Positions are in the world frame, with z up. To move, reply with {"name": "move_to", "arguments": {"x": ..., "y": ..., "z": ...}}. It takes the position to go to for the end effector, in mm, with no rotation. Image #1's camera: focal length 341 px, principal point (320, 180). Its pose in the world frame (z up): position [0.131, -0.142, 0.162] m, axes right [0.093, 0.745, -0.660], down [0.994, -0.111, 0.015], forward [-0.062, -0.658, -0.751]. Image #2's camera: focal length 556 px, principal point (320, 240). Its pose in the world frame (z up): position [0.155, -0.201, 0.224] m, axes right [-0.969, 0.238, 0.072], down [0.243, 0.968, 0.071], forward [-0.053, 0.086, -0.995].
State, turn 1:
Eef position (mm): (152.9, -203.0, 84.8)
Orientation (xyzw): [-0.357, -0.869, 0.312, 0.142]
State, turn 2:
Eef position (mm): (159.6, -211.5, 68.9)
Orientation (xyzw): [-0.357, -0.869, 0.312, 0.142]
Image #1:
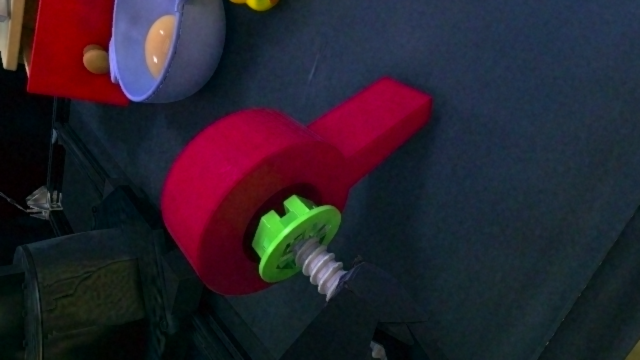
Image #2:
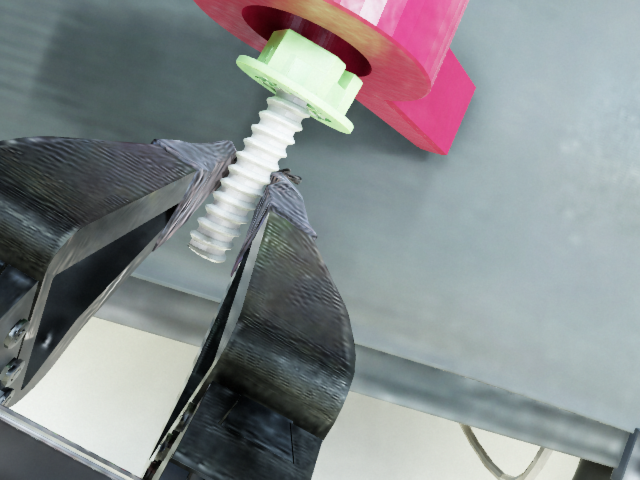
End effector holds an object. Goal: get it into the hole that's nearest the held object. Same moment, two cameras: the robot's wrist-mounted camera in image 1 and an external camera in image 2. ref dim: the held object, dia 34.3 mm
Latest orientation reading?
[-0.357, -0.869, 0.312, 0.142]
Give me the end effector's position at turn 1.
(152.9, -203.0, 84.8)
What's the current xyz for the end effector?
(159.6, -211.5, 68.9)
